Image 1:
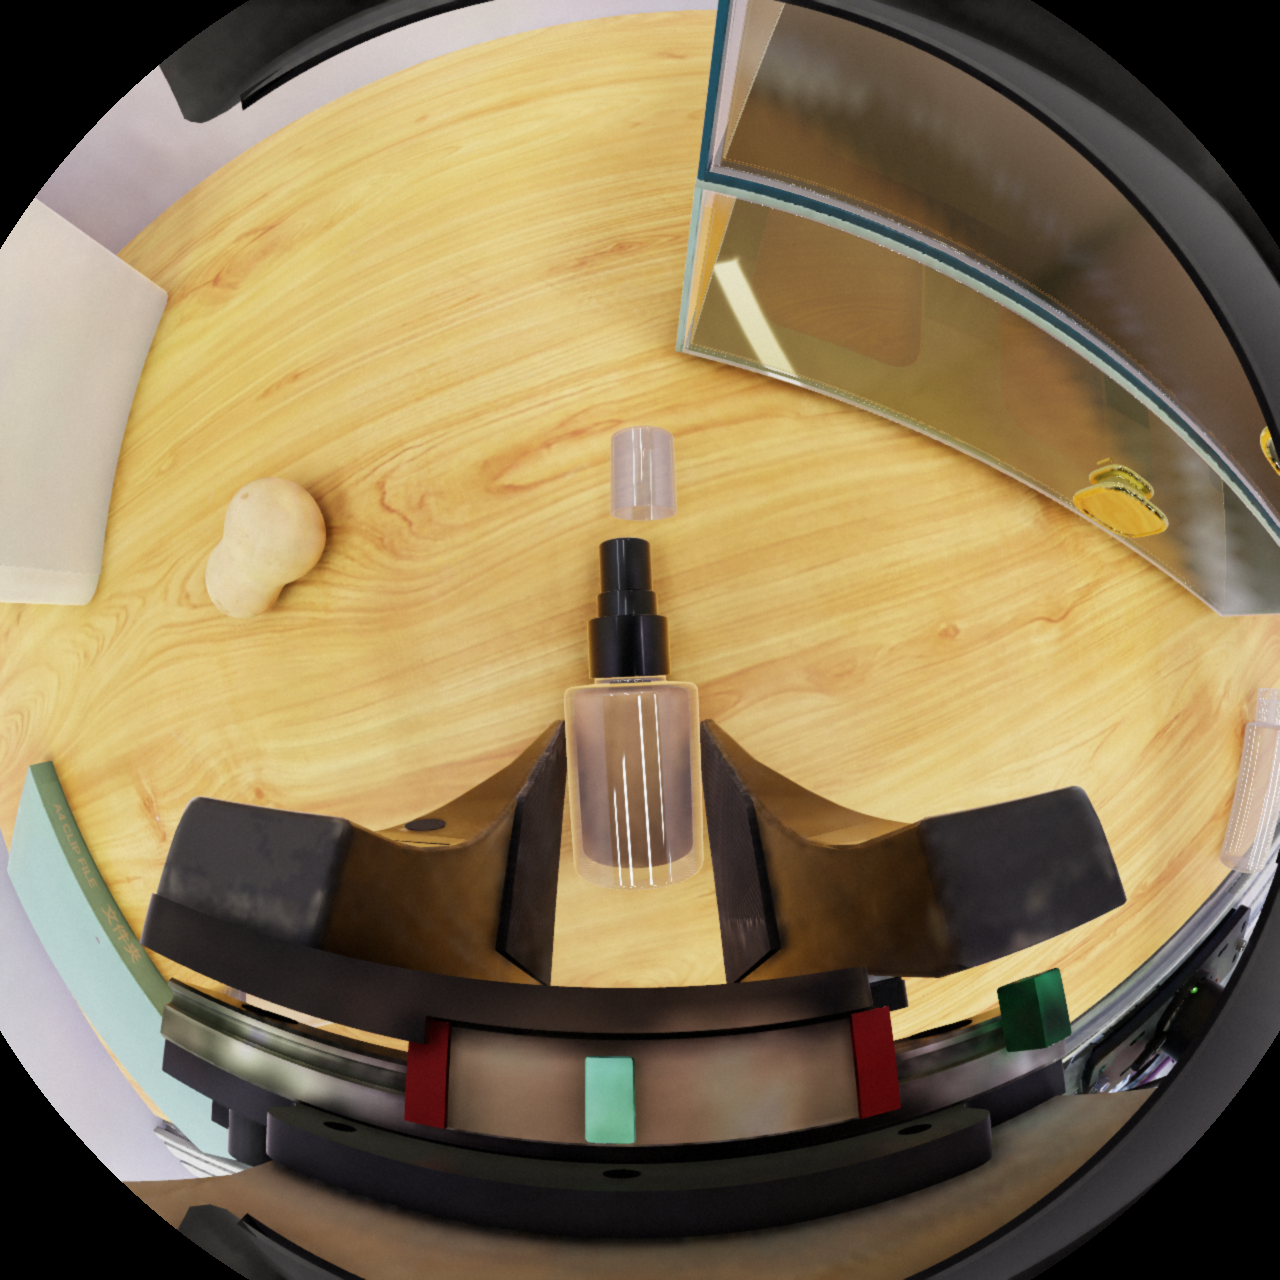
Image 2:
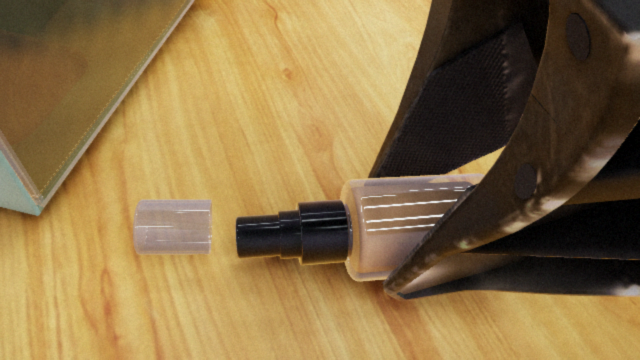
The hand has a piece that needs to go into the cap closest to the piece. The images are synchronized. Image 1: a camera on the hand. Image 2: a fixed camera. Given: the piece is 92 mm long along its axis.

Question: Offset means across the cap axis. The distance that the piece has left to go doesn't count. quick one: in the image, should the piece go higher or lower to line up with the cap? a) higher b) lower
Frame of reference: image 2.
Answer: a
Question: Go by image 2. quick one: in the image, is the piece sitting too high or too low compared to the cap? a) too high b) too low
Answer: b
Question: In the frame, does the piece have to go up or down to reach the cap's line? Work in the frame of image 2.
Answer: It has to go up in the frame.
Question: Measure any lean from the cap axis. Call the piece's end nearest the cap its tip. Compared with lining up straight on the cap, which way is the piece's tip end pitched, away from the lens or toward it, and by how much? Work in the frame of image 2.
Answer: Away from the lens, 3°
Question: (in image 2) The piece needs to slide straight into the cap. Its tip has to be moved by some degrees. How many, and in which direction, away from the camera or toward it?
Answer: 3 degrees, toward the camera.
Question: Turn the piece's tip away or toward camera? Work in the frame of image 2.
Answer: toward
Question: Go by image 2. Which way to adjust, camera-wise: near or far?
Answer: Far.
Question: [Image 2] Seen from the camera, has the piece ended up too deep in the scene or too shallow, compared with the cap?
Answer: Too shallow
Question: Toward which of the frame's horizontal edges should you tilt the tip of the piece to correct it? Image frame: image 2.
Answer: Toward the top edge
